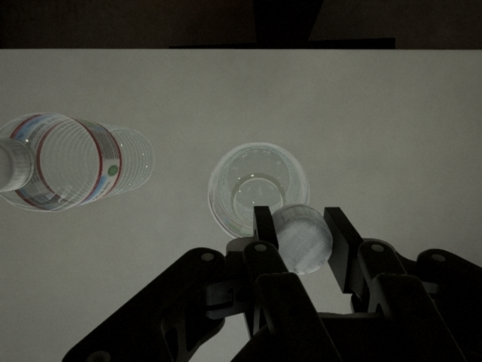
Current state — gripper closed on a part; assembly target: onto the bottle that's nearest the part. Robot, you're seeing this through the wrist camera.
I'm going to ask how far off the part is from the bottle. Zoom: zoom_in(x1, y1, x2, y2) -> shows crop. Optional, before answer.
zoom_in(180, 130, 400, 350)
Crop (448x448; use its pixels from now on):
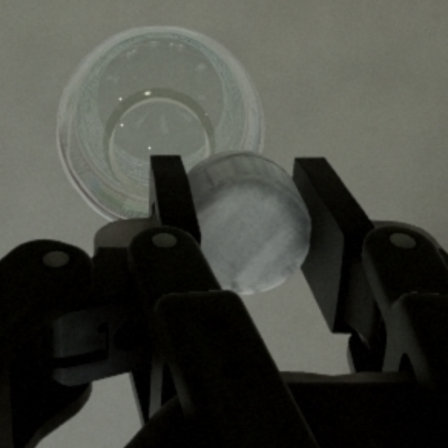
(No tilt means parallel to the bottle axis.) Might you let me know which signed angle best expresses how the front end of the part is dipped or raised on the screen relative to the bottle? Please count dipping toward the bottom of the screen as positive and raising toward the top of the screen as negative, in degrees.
-15°
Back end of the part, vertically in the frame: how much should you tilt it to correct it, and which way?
15°, up
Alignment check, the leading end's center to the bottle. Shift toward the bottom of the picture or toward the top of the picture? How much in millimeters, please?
11.0 mm up
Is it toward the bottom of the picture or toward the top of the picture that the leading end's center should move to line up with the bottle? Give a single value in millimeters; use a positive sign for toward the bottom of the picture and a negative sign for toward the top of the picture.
-11.0
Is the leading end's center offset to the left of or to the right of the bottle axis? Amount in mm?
17.5 mm right
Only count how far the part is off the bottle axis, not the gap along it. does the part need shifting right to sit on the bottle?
no
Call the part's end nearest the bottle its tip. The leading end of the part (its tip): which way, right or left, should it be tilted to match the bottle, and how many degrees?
Right, 4°
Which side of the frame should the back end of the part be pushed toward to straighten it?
Left
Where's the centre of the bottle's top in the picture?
[159, 144]
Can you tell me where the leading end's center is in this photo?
[235, 207]
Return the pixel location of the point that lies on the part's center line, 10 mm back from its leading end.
[243, 229]
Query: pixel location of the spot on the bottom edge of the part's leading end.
[232, 262]
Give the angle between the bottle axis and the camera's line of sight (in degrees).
7
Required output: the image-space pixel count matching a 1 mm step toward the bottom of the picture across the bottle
3.8
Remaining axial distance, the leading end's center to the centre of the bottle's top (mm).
Can't tell exactly when looking along the axis: about 13 to 33 mm. A look from the side would help.
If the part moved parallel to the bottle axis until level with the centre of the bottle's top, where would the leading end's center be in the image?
[226, 186]
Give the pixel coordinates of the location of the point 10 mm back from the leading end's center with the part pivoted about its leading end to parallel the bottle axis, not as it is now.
[240, 217]
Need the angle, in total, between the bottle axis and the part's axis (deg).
16
